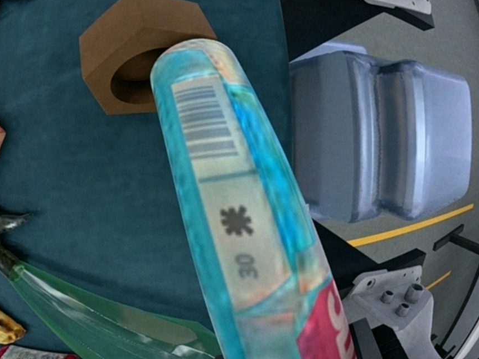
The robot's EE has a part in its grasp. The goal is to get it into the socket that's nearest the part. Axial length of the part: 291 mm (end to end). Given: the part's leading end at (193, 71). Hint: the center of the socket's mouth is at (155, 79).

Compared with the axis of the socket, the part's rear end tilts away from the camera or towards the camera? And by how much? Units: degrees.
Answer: towards, 13 deg
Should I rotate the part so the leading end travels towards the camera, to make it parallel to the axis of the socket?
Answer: yes
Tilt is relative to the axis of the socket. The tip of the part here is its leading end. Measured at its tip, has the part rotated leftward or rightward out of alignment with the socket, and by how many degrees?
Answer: Rightward, 4°
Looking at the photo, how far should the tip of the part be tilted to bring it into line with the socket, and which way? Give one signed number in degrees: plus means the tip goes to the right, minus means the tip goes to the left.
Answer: -4°
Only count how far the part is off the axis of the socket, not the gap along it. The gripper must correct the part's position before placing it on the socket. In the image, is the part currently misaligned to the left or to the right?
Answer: To the right
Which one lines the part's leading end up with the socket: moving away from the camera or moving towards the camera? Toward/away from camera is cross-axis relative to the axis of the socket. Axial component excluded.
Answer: away
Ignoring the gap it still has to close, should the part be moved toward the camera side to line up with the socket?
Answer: No
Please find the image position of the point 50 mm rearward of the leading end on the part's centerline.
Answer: (222, 150)
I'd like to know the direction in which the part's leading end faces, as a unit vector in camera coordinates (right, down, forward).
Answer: [-0.27, -0.85, 0.45]
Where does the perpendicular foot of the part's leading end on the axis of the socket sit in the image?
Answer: (158, 87)
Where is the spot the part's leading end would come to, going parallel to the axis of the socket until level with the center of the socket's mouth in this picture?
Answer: (190, 62)
